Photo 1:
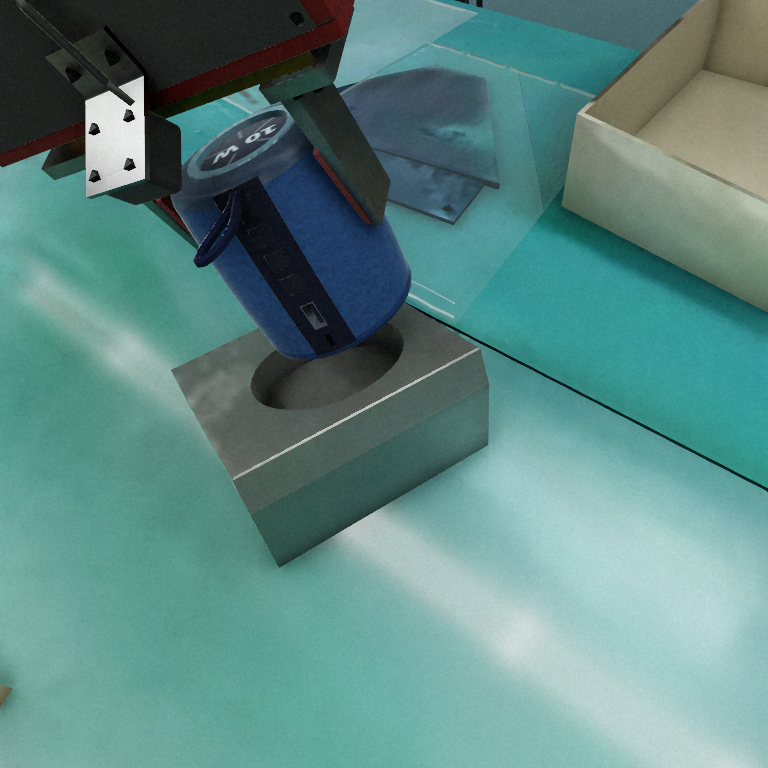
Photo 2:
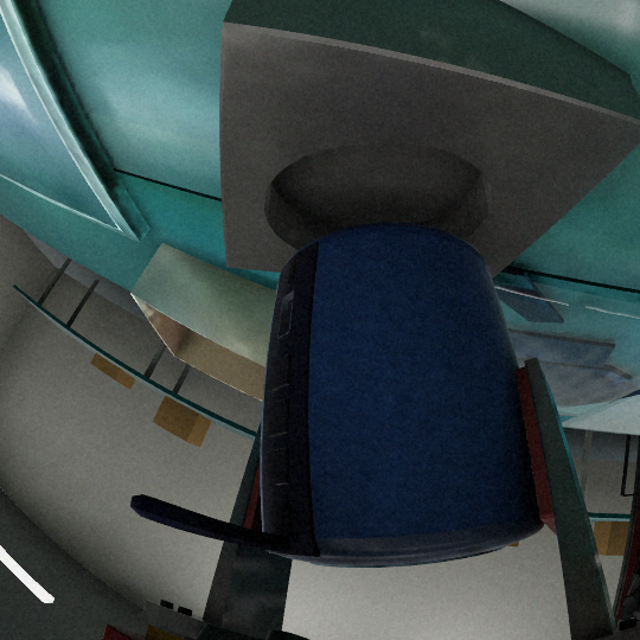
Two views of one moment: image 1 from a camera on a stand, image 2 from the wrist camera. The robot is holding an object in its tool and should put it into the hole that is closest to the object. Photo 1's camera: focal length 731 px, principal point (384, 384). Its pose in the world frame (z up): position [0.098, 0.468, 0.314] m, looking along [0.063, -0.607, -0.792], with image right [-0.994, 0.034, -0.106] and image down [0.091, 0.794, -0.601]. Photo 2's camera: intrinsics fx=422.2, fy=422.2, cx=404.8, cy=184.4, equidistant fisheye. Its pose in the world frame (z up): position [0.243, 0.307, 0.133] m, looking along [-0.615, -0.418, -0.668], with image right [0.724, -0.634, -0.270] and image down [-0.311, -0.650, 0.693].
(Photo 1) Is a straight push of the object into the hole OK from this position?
Not yet. Swing the object's tail end 10° to the right and 6° further from the camera, pivoting on its leading end. Shift the object 15.5 mm to the left and 10.3 mm nearer to the camera. Then guide it straight in.
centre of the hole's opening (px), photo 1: (326, 361)
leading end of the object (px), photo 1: (340, 305)
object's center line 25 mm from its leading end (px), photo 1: (316, 264)
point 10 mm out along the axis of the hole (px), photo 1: (319, 343)
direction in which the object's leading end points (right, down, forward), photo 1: [0.41, 0.68, 0.60]
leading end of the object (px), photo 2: (384, 291)
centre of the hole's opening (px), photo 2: (378, 216)
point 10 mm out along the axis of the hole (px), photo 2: (379, 242)
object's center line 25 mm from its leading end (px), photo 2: (389, 355)
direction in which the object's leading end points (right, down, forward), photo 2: [-0.09, -0.67, 0.74]
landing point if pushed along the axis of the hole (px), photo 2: (381, 242)
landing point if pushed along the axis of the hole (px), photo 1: (353, 340)

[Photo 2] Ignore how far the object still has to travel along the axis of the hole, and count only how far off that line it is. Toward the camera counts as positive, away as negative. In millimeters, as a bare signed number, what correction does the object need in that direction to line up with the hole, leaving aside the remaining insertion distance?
18.6

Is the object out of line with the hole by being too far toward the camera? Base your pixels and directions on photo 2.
No

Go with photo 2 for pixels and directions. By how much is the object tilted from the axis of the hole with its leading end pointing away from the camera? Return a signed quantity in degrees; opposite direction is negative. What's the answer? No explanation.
12
